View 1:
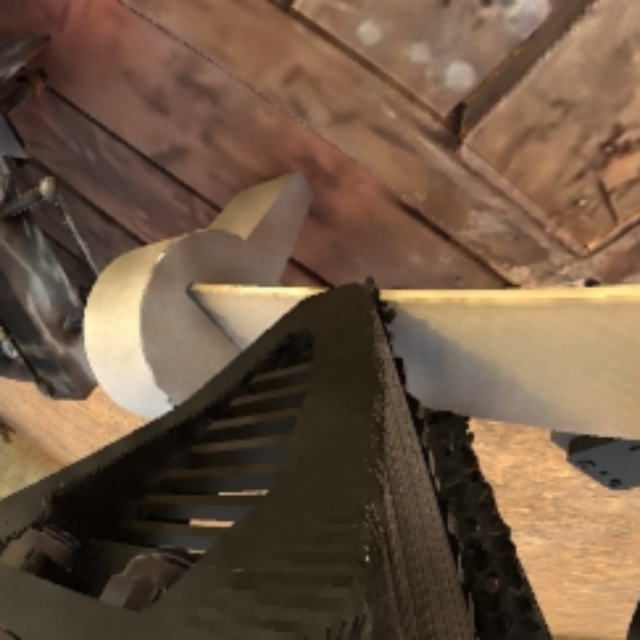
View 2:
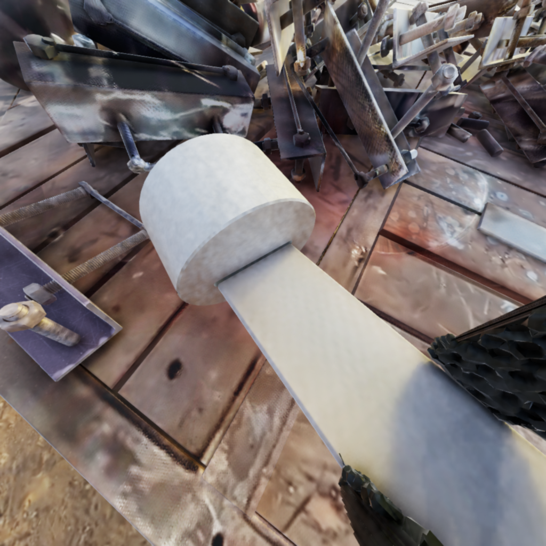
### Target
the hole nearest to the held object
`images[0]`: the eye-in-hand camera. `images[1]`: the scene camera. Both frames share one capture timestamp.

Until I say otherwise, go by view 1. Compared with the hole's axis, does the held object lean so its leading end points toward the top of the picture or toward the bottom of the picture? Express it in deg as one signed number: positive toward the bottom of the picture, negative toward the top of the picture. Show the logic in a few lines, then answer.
Leading end at [227, 328]
50 mm back along its center line: [336, 346]
If it were straight, that would be at [364, 312]
The difference has a component of 29.3 px toward the bottom of the picture
At about 4.13 px/mm, that's 29.3 / 4.13 = 7.1 mm
Its tail end leans asin(7.1 / 50) = 8° that way, so its leading end points toward the top of the picture
Answer: -8

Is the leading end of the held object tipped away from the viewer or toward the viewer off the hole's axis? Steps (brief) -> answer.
If it were straight, the held object would be seen about 42° from end-on
It's seen about 30° from end-on
Its tail end leans 42 - 30 = 12° toward the viewer, so its leading end points away from the viewer
Answer: away

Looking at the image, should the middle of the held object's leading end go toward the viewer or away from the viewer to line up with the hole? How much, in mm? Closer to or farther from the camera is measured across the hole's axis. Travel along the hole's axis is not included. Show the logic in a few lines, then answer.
View 1: leading end at [227, 328], hole at [226, 326]
View 2: leading end at [256, 264], hole at [255, 262]
Let g be the gap along the axis, d the offset away from view 1's camera, and s the offset downward in view 1
s ≈ 0.5 mm
In view 1 it looks 0.5 mm out along the axis: 0.67 g + 0.74 d = 0.5
In view 2 it looks 0.1 mm across the axis (right is positive): -0.86 d - 0.52 s = 0.1
Solving: g = 1.2 mm, d = -0.4 mm
Answer: 0.4 mm away

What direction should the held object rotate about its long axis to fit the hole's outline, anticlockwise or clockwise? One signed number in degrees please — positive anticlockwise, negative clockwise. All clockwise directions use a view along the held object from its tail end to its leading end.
+5

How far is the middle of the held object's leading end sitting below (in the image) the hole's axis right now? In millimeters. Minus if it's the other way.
+0.5
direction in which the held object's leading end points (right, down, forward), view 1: [-0.57, 0.12, 0.81]
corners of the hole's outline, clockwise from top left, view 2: [212, 283], [292, 239], [291, 244], [215, 287]
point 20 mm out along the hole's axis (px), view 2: [282, 301]
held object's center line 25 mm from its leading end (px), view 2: [296, 306]
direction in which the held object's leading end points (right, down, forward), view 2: [-0.60, -0.62, 0.51]
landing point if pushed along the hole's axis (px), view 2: [255, 261]
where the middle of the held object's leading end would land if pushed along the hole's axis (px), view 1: [225, 328]

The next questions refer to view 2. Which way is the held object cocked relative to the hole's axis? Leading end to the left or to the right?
left

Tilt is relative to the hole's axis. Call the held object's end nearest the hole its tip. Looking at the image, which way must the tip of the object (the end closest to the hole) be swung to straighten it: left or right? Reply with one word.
right
